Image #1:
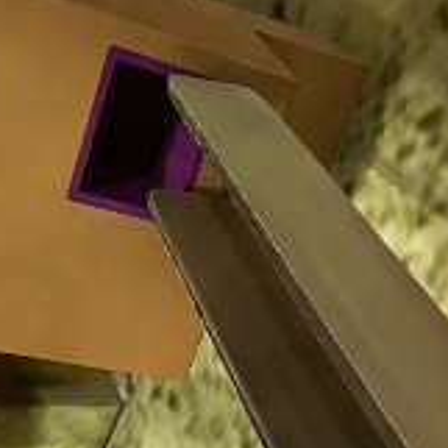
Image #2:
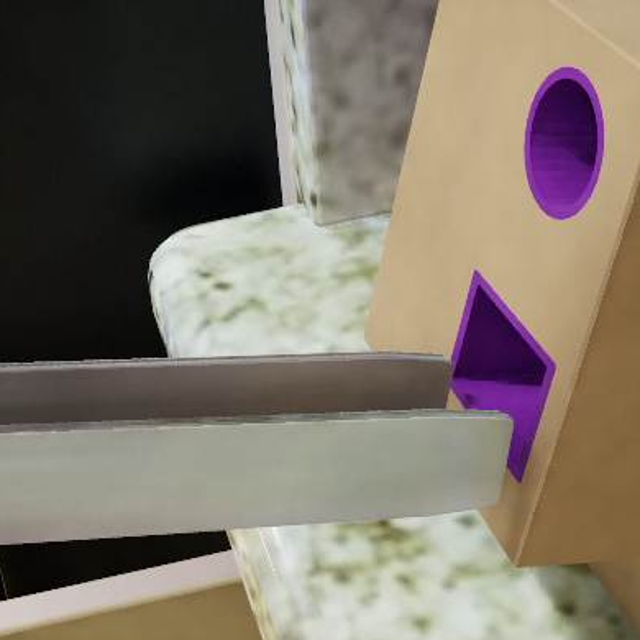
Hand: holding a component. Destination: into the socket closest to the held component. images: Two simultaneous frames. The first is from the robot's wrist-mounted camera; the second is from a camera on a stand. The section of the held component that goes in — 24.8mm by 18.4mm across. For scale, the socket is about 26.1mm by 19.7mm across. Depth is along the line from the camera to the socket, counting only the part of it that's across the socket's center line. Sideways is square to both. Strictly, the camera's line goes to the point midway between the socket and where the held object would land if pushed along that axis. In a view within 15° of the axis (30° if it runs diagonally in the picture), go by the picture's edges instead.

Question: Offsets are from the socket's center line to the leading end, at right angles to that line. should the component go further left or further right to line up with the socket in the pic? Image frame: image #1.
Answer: further left
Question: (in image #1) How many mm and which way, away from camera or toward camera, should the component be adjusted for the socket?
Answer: 3.5 mm toward the camera.
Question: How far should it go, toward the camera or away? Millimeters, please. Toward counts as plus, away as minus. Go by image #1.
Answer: +3.5 mm
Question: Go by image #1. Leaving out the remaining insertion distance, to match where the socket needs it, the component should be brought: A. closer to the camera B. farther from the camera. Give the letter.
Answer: A
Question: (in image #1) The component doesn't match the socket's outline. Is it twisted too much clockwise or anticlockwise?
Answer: anticlockwise
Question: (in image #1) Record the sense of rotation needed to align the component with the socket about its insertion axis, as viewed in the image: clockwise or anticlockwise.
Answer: clockwise
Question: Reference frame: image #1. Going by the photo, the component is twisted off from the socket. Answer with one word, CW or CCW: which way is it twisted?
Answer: CCW
